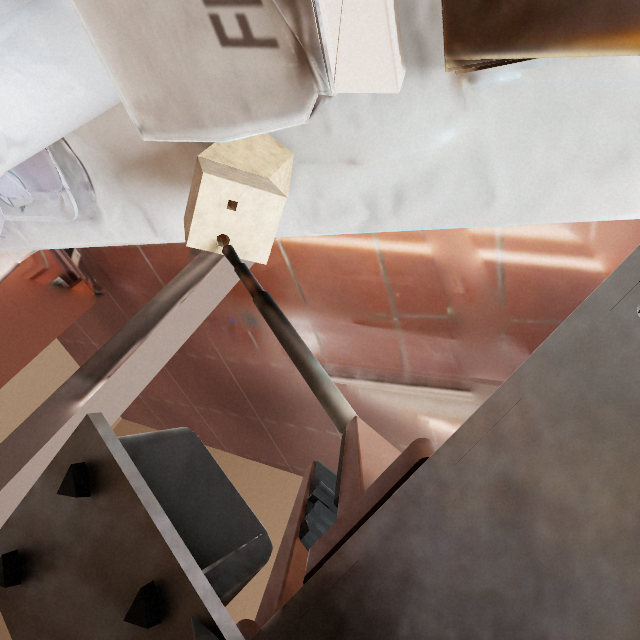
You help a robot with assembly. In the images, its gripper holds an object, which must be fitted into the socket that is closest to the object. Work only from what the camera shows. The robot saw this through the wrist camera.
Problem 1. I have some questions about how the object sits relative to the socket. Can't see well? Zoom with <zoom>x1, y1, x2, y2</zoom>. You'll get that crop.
<zoom>170, 210, 270, 310</zoom>
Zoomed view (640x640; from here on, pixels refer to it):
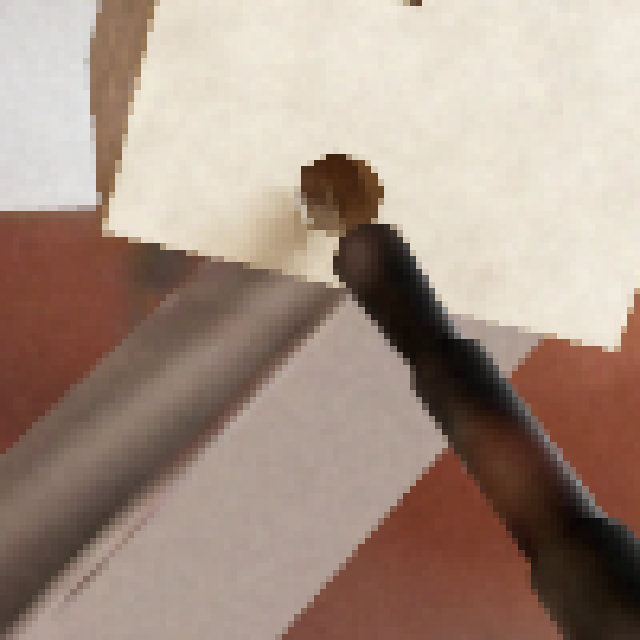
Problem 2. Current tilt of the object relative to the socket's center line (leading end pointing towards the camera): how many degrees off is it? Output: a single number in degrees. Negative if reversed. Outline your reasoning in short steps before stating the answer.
Leading end at (366, 251)
50 mm back along its center line: (603, 592)
If it were straight, that would be at (445, 496)
The difference has a component of 151.0 px away from the camera
At about 12.89 px/mm, that's 151.0 / 12.89 = 11.7 mm
Its back end leans asin(11.7 / 50) = 14° that way, so its leading end points towards the camera
Answer: +14
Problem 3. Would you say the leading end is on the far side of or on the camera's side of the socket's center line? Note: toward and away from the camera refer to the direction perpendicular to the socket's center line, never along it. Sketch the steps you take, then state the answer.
Leading end at (366, 251), socket at (339, 195)
Gap along the axis ≈ 10.6 mm
Pushed straight in, it lands at (353, 210)
Its miss has a component of 18.8 px away from the camera
Scale that way ≈ 11.27 px/mm
Offset = 18.8 / 11.27 = 1.7 mm
Answer: far side
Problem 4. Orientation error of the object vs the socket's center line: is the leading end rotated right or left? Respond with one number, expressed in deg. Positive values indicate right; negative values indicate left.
-10
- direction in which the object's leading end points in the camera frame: [-0.48, -0.59, 0.65]
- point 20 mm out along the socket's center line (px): (364, 274)
